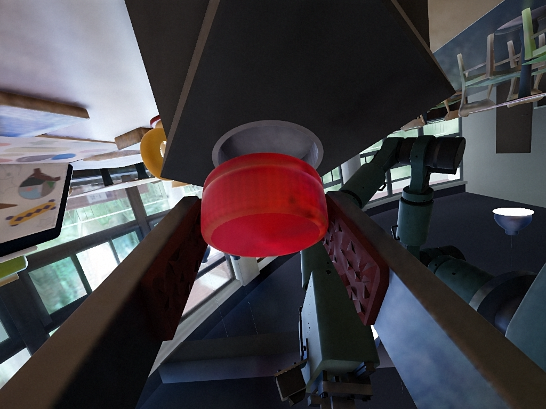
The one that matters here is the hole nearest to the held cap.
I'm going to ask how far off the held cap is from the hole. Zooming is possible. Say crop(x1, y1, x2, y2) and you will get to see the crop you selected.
crop(120, 20, 410, 310)
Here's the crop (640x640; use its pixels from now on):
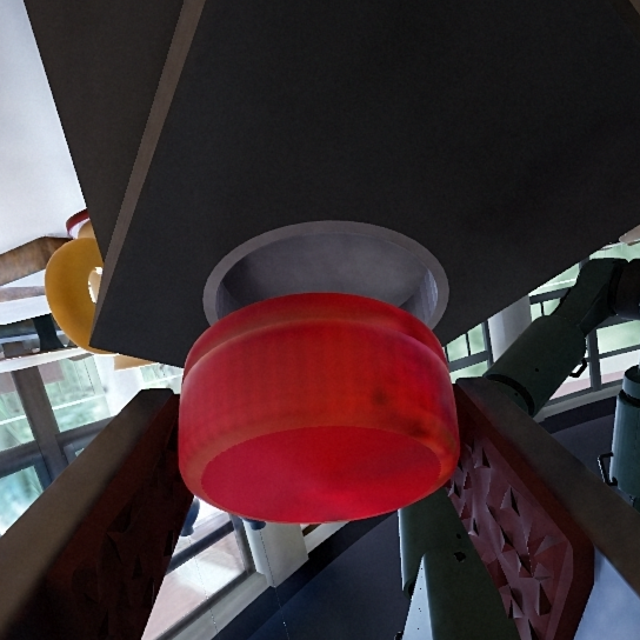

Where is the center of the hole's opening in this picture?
x=327, y=313

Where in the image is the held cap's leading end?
x=317, y=385

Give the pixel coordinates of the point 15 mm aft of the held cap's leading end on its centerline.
x=322, y=470

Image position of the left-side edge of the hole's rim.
x=218, y=319

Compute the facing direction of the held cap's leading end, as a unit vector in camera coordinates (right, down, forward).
[-0.07, -0.84, 0.53]

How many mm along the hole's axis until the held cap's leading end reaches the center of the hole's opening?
20 mm

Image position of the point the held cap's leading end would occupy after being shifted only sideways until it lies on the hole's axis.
x=333, y=405

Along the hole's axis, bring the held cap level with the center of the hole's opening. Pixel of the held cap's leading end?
x=312, y=287

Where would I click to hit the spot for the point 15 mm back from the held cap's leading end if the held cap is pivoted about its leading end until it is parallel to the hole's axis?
x=321, y=475

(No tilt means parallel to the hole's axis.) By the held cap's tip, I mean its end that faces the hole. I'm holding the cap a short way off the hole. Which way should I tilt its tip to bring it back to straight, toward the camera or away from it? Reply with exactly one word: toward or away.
toward

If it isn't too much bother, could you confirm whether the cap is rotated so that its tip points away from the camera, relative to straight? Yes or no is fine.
Yes

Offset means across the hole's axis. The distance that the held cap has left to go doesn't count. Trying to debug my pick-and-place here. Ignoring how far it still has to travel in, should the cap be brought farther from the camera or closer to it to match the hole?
Farther

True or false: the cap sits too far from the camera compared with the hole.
False
